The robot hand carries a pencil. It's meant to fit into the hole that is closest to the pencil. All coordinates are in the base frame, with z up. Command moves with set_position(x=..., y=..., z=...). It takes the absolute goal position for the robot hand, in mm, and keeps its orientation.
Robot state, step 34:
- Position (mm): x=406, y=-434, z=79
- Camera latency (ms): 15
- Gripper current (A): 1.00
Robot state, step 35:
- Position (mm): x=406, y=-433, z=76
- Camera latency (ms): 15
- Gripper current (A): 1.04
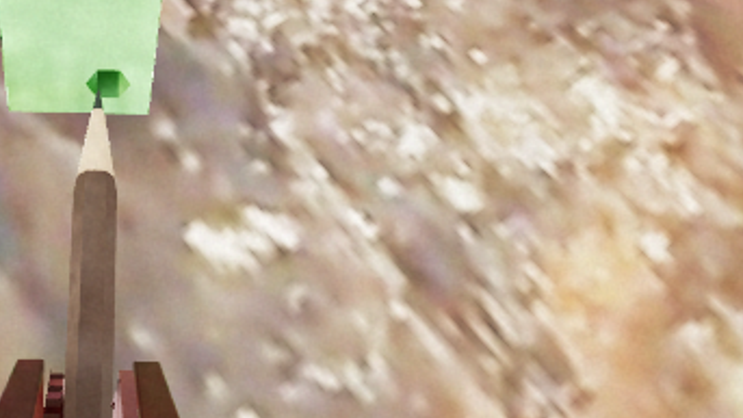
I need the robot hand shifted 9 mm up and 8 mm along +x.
set_position(x=414, y=-433, z=85)

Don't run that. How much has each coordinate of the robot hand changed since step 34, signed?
x=0, y=1, z=-3

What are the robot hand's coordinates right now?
x=406, y=-433, z=76
